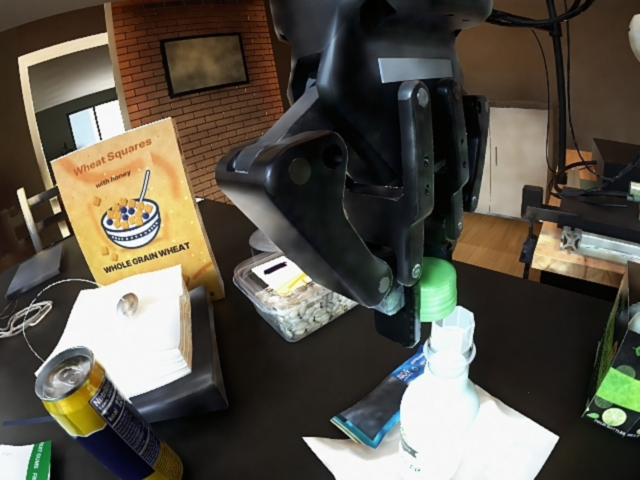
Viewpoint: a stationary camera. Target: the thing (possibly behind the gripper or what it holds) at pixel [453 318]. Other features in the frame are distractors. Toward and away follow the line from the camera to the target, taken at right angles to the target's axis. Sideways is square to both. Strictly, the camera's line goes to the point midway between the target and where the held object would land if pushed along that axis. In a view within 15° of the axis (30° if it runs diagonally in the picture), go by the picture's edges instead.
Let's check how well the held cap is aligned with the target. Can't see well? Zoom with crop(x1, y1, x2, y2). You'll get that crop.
crop(340, 240, 510, 410)
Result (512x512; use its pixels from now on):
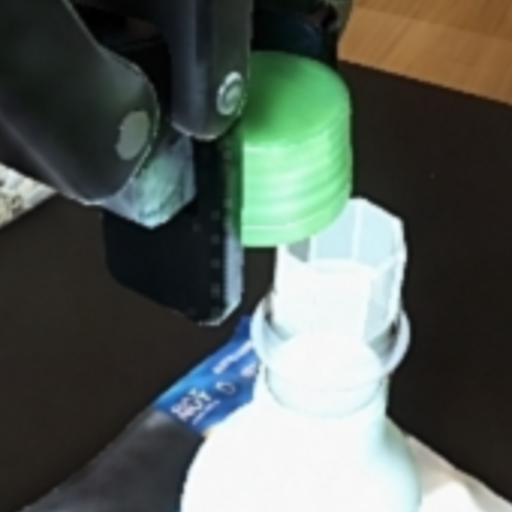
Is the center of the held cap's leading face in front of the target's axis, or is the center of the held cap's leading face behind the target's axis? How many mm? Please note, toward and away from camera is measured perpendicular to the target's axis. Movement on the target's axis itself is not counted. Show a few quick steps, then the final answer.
Lower end at (265, 189), target at (341, 237)
Gap along the axis ≈ 6.2 mm
Pushed straight on, it lands at (264, 221)
Its miss has a component of 12.7 px away from the viewer
Scale that way ≈ 4.18 px/mm
Offset = 12.7 / 4.18 = 3.0 mm
So: Behind, 3.0 mm
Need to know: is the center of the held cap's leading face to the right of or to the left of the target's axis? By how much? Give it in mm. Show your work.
Lower end at (265, 189), target at (341, 237)
Gap along the axis ≈ 6.2 mm
Pushed straight on, it lands at (264, 221)
Its miss has a component of 77.8 px to the left
Scale that way ≈ 6.45 px/mm
Offset = 77.8 / 6.45 = 12.1 mm
So: Left, 12.1 mm
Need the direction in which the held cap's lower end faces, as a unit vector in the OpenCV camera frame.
[0.22, 0.88, 0.41]
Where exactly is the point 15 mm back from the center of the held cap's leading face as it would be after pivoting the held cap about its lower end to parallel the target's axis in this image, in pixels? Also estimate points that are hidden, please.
(268, 105)
